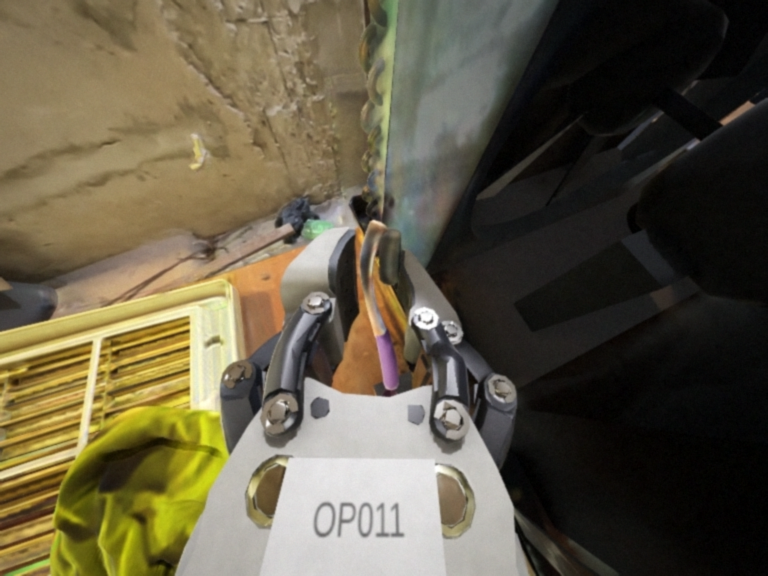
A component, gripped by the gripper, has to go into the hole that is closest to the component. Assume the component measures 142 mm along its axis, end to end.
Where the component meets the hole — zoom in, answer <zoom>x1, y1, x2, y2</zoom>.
<zoom>350, 350, 450, 450</zoom>
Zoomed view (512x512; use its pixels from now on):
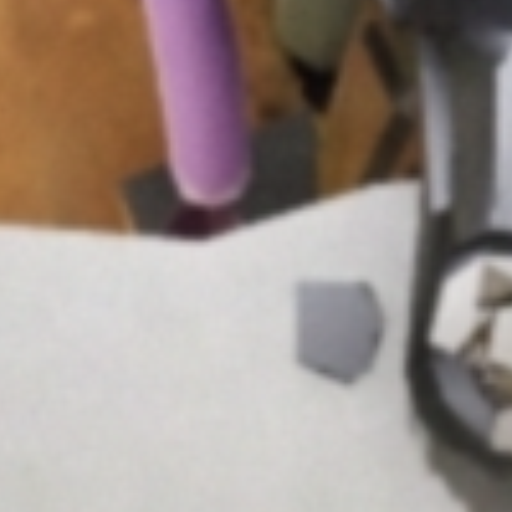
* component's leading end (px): (212, 171)
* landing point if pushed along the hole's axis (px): (216, 213)
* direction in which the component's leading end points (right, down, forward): [0.08, 0.79, 0.60]
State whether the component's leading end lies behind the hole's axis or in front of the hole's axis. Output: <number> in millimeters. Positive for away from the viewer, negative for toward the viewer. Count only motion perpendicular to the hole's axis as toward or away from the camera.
4.1
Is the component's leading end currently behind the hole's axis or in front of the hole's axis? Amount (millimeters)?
4.1 mm behind
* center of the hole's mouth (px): (204, 237)
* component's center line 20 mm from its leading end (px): (203, 99)
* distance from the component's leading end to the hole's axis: 4.8 mm
